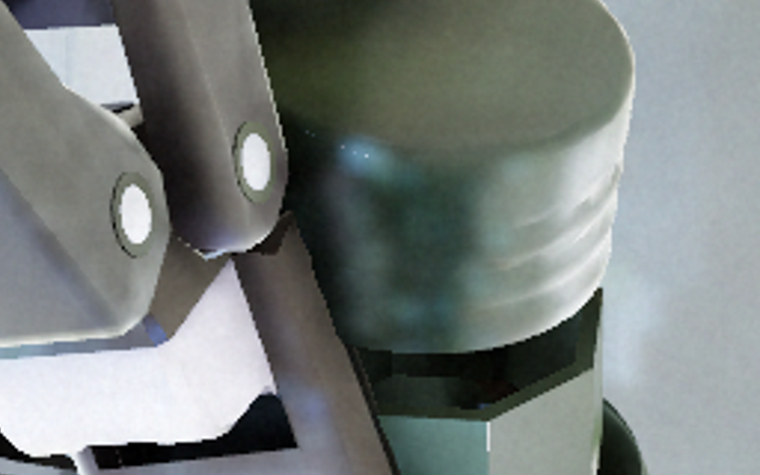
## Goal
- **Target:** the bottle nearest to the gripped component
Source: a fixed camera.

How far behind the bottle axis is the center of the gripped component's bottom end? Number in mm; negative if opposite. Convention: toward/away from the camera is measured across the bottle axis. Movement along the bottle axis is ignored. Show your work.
Lower end at (399, 232), bottle at (436, 319)
Gap along the axis ≈ 5.1 mm
Pushed straight on, it lands at (399, 288)
Its miss has a component of 31.2 px away from the viewer
Scale that way ≈ 8.0 px/mm
Offset = 31.2 / 8.0 = 3.9 mm
So: 3.9

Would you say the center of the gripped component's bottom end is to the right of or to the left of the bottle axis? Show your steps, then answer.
Lower end at (399, 232), bottle at (436, 319)
Gap along the axis ≈ 5.1 mm
Pushed straight on, it lands at (399, 288)
Its miss has a component of 36.2 px to the left
Scale that way ≈ 13.52 px/mm
Offset = 36.2 / 13.52 = 2.7 mm
So: Left

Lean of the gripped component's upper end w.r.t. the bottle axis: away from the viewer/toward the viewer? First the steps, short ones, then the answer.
Lower end at (399, 232)
10 mm back along its center line: (413, 119)
If it were straight, that would be at (398, 121)
The difference has a component of 2.1 px away from the viewer
At about 7.8 px/mm, that's 2.1 / 7.8 = 0.3 mm
Its upper end leans asin(0.3 / 10) = 2° that way, so its lower end points toward the viewer
So: Away

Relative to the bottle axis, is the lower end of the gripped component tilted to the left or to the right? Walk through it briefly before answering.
Lower end at (399, 232)
10 mm back along its center line: (413, 119)
If it were straight, that would be at (398, 121)
The difference has a component of 15.1 px to the right
At about 13.72 px/mm, that's 15.1 / 13.72 = 1.1 mm
Its upper end leans asin(1.1 / 10) = 6° that way, so its lower end points to the left
So: Left

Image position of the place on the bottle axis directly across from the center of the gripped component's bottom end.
(436, 263)
